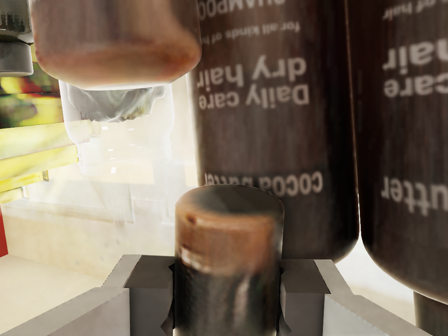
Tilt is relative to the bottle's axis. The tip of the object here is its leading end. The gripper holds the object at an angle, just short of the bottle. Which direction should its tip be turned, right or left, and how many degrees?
Left, 6.4 degrees
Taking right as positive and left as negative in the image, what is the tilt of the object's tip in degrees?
6.4°
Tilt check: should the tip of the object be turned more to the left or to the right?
left
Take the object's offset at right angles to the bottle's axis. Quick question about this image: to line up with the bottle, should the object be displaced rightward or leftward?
It should be displaced leftward.
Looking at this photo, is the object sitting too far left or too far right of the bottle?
It's sitting too far right.
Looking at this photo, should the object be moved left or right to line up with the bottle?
It should be moved left.
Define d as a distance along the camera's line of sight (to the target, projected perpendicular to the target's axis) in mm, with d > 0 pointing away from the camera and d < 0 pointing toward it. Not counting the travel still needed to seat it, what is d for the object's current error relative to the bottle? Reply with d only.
-15.1
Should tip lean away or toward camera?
away
